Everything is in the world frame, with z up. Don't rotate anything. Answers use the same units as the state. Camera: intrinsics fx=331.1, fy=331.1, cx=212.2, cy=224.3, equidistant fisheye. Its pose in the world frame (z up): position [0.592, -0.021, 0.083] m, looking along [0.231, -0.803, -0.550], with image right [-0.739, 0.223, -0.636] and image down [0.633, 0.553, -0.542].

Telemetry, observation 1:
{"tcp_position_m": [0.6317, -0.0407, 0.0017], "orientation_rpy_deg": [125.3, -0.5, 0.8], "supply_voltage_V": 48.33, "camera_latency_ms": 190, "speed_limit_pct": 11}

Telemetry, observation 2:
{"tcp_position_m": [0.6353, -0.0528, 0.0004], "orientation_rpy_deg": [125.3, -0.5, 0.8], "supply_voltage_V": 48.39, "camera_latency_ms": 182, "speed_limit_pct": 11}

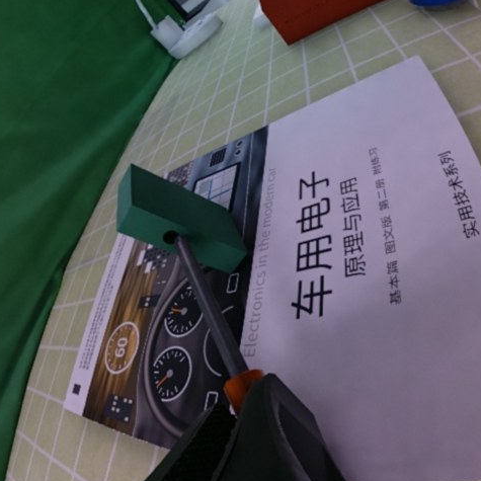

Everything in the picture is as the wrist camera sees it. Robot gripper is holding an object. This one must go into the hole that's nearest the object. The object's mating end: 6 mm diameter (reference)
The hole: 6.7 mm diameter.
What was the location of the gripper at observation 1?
[0.6317, -0.0407, 0.0017]
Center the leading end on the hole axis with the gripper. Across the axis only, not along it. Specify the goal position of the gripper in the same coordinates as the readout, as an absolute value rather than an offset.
[0.6377, -0.0528, 0.0021]
